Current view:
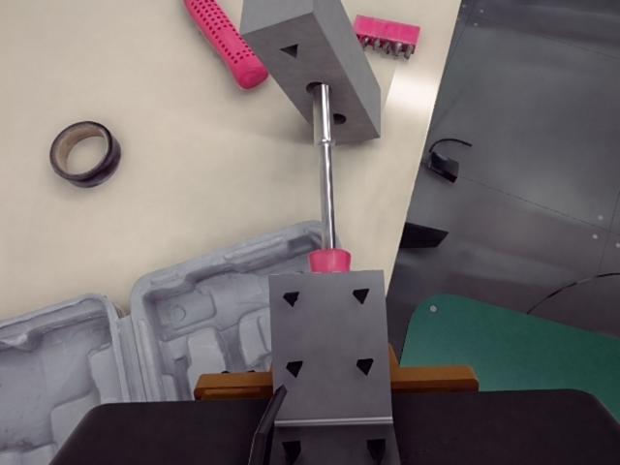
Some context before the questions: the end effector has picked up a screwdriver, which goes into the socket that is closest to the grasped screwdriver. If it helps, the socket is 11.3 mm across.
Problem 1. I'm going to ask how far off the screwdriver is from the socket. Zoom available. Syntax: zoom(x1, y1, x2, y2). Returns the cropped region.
zoom(270, 50, 370, 150)
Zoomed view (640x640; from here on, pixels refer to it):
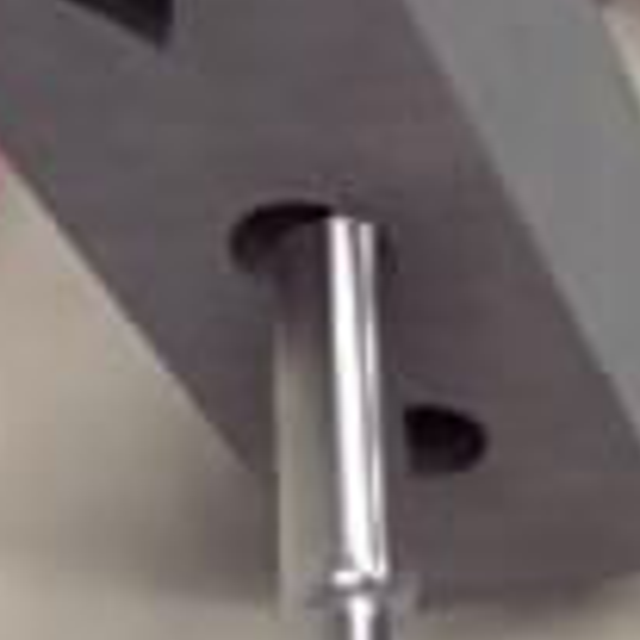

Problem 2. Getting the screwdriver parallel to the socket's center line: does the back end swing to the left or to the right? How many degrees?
left, 5 degrees

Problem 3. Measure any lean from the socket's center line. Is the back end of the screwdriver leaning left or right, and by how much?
Right, 5°

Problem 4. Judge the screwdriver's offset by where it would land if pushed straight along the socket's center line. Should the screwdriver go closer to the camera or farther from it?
Farther
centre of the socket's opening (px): (297, 247)
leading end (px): (334, 255)
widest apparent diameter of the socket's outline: 138 px
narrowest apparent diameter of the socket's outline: 88 px
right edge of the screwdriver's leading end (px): (396, 255)
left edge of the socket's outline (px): (227, 243)
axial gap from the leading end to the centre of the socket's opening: 2.2 mm
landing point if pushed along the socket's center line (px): (335, 233)
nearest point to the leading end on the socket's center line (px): (295, 269)
